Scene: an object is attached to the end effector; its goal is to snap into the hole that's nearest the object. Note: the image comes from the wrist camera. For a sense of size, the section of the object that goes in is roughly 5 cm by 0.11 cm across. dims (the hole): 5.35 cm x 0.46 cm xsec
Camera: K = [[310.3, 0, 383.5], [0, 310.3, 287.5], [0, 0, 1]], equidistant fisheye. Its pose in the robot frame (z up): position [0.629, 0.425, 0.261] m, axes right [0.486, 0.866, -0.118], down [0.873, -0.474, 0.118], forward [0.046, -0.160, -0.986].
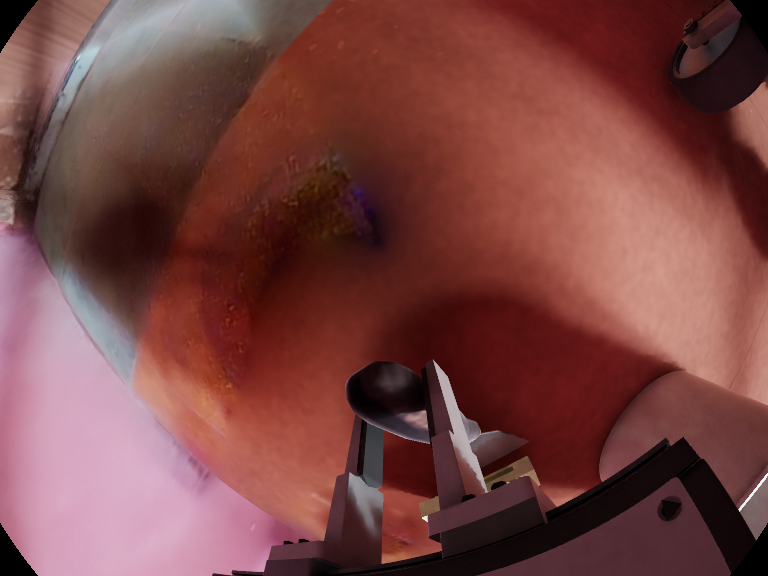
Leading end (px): (504, 455)
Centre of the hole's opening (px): (486, 480)
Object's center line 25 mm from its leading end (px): (495, 451)
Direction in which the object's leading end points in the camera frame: [0.59, 0.57, 0.58]
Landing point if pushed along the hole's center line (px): (507, 461)
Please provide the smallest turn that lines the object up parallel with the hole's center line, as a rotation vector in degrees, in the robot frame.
[-3, -16, -8]
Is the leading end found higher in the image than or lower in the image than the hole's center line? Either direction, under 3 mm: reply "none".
Higher
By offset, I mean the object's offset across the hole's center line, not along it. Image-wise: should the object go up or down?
Down
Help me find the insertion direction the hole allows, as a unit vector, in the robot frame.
[0.95, 0.00, -0.32]
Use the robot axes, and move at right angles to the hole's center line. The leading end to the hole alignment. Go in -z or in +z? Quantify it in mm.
9.2 mm +z
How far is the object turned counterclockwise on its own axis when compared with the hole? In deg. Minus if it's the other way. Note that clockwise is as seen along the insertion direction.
-1
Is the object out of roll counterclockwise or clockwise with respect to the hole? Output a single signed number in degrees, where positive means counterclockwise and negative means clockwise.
-1
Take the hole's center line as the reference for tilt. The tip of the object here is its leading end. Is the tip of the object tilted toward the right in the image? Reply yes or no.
yes
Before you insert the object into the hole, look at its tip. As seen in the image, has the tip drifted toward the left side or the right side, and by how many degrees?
The right side, 8 degrees
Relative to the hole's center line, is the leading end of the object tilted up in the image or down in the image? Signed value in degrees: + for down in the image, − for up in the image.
-17
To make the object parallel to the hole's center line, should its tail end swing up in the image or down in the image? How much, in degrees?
17° up
